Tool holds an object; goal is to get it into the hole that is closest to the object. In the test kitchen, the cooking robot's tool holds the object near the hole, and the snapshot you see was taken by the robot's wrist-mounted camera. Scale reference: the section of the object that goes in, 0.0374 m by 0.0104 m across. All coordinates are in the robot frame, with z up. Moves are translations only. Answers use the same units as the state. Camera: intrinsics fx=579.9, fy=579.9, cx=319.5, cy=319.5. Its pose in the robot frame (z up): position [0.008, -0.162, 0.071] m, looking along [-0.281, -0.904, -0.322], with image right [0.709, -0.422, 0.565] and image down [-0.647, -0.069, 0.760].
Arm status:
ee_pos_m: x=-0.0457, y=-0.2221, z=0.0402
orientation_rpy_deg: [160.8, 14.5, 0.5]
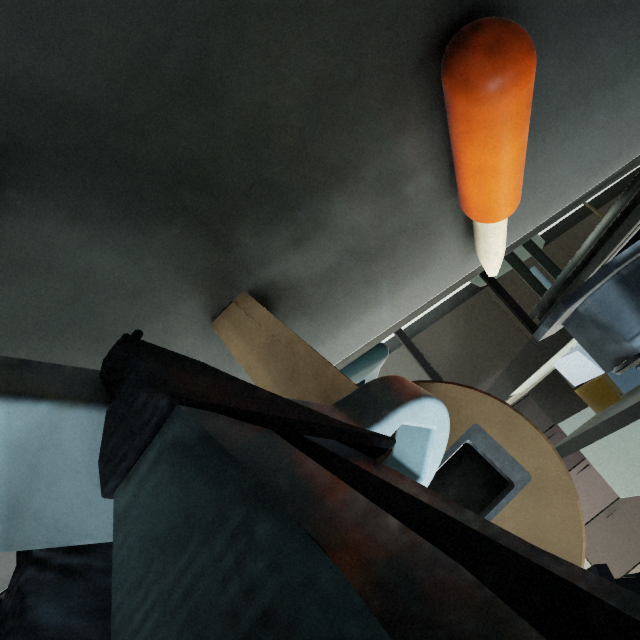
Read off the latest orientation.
[160.8, 14.5, 0.5]

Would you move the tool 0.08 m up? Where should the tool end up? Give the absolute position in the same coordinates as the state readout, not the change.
x=-0.0457, y=-0.2221, z=0.1202
